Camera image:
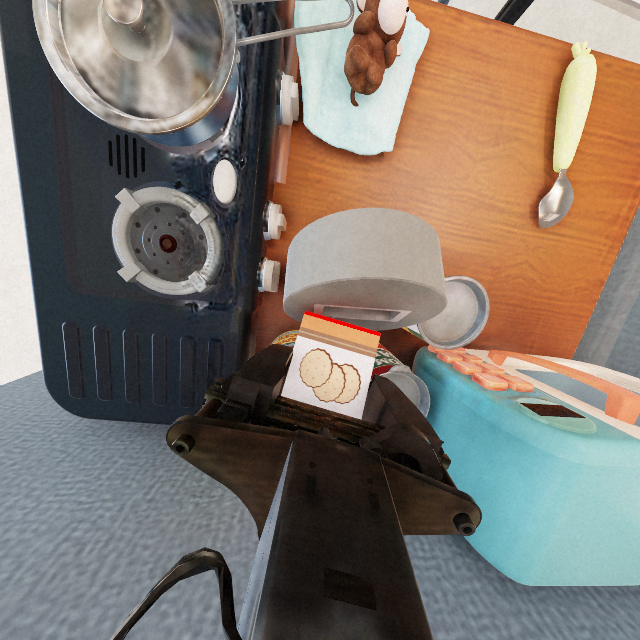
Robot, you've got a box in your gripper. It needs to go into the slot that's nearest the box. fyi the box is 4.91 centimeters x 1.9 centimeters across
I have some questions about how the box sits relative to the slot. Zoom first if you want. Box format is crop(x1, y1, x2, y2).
crop(250, 280, 450, 480)
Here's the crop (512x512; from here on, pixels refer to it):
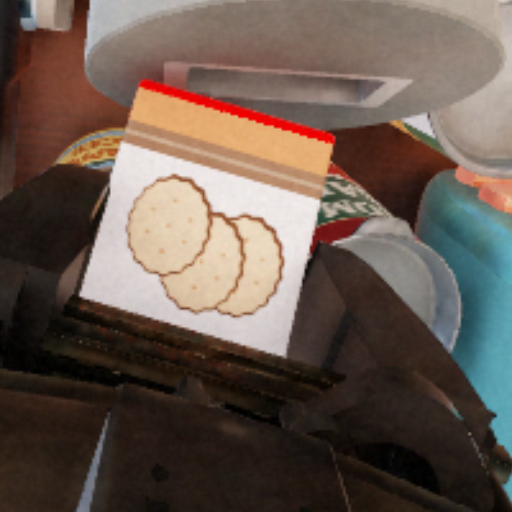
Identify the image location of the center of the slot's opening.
(281, 86)
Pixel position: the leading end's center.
(235, 113)
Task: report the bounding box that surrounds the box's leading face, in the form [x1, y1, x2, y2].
[142, 76, 340, 145]
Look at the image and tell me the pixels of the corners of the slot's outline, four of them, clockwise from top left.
(189, 66), (392, 81), (359, 103), (181, 91)
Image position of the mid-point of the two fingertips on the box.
(199, 253)
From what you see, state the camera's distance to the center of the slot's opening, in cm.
14.5 cm
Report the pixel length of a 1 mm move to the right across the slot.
4.0
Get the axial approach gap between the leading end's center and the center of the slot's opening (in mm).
7.6 mm
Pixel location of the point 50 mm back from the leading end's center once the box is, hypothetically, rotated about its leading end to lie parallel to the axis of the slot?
(232, 326)
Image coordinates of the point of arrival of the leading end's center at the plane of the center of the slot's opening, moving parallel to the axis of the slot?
(235, 84)
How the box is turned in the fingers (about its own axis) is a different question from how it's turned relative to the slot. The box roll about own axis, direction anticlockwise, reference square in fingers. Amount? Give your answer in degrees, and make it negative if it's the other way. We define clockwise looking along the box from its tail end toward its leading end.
2
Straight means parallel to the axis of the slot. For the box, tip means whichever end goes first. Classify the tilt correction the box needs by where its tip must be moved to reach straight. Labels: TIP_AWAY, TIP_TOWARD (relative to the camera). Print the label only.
TIP_AWAY
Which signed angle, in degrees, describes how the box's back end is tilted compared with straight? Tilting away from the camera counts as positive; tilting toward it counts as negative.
+2°
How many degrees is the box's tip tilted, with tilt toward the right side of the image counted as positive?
14°
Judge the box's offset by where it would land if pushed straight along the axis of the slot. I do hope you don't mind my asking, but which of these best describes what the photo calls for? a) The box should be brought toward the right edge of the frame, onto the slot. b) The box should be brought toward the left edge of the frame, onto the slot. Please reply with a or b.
a
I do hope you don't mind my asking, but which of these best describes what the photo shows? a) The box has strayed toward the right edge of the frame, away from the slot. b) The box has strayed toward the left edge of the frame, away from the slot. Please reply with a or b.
b
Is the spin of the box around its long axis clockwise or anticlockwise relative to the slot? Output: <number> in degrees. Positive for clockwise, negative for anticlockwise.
-1
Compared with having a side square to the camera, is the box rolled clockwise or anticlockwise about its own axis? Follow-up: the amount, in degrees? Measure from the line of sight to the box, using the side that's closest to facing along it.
clockwise, 6°
